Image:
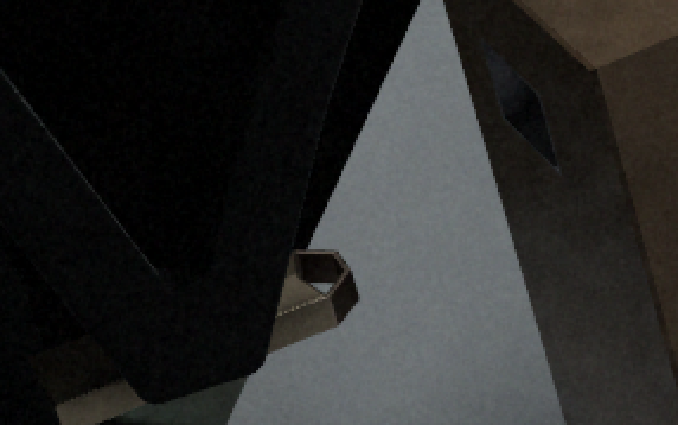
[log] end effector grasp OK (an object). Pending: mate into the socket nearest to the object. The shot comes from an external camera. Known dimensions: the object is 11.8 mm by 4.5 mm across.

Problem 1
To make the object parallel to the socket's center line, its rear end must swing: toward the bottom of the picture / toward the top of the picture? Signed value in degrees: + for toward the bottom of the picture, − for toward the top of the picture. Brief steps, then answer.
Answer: Leading end at x=348, y=274
30 mm back along its center line: x=107, y=372
If it were straight, that would be at x=109, y=375
The difference has a component of 3.2 px toward the top of the picture
At about 8.81 px/mm, that's 3.2 / 8.81 = 0.4 mm
Its rear end leans asin(0.4 / 30) = 1° that way, so its leading end points toward the bottom of the picture
Final answer: 1
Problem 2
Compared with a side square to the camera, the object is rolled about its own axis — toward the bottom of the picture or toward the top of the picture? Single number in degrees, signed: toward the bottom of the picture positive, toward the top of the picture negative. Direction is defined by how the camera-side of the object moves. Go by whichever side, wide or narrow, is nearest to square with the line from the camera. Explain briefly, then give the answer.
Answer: Across its leading end, its midline runs from x=344, y=259 to x=353, y=290
Square to the camera, that would run from x=341, y=257 to x=355, y=292
So it's rolled about 33° toward the bottom of the picture
Final answer: 33
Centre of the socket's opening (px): x=520, y=106
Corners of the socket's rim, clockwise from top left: x=482, y=42, x=537, y=94, x=559, y=171, x=504, y=117
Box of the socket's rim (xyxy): [482, 42, 559, 171]
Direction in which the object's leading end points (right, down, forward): [0.92, -0.36, 0.18]
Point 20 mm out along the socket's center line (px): x=365, y=170
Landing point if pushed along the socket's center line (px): x=557, y=187
